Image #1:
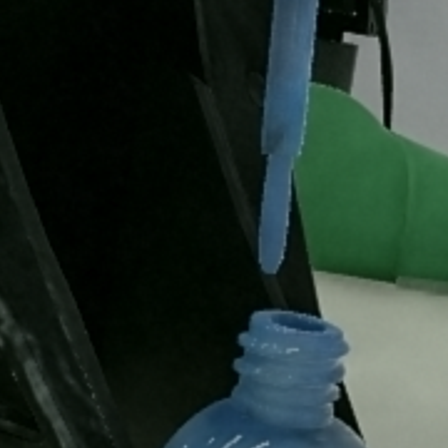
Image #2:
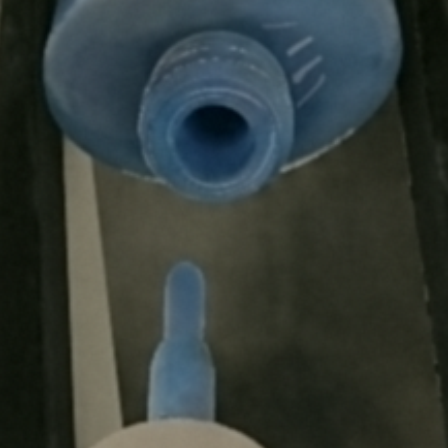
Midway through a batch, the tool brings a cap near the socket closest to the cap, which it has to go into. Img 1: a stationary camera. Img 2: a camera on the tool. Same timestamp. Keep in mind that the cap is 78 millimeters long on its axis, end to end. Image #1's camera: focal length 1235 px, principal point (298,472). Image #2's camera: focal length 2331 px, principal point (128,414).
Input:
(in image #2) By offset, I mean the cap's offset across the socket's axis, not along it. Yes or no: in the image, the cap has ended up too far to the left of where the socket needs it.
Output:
Yes
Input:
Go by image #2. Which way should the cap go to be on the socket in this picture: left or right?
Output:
right
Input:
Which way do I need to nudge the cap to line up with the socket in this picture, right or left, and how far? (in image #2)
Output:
Right, 1.8 mm
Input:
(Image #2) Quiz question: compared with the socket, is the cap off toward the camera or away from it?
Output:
Away from it
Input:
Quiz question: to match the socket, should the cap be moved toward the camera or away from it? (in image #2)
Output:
Toward it
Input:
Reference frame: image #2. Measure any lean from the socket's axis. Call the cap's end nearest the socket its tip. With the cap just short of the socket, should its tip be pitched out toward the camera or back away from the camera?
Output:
Back away from the camera
